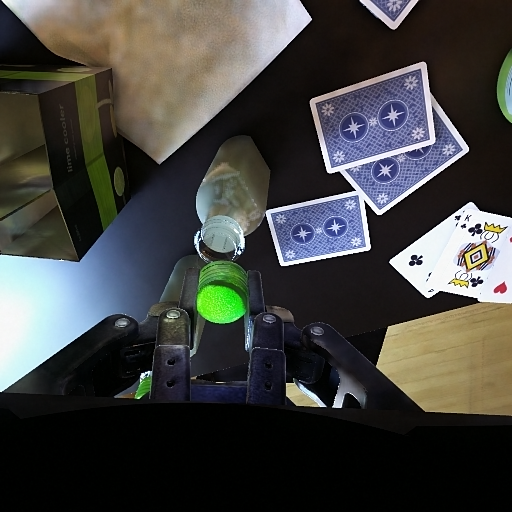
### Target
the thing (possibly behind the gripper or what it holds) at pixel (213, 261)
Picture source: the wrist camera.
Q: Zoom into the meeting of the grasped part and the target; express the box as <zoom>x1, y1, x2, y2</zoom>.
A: <zoom>170, 230, 290, 350</zoom>
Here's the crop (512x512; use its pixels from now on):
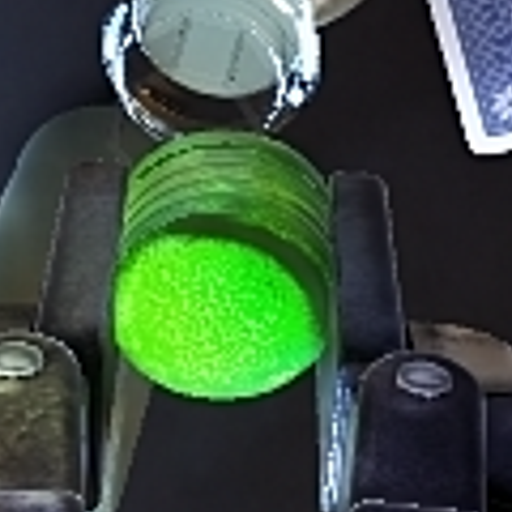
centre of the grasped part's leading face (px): (225, 223)
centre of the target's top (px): (186, 136)
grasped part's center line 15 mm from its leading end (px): (222, 297)
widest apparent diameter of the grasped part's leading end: 220 px
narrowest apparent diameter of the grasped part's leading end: 183 px
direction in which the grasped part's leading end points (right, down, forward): [-0.05, -0.49, 0.87]
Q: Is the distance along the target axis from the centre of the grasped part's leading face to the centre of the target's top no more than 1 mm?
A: no
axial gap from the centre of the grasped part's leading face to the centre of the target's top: 1.49 cm
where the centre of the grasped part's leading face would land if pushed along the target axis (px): (243, 153)
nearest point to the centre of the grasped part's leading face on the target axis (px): (165, 204)
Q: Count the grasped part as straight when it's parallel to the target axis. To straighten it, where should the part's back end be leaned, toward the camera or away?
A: It should be leaned away from the camera.
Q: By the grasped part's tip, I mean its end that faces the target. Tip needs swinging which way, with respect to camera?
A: Toward the camera.
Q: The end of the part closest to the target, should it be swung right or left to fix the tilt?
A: It should be swung right.
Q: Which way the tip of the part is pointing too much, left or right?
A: It points too much to the left.
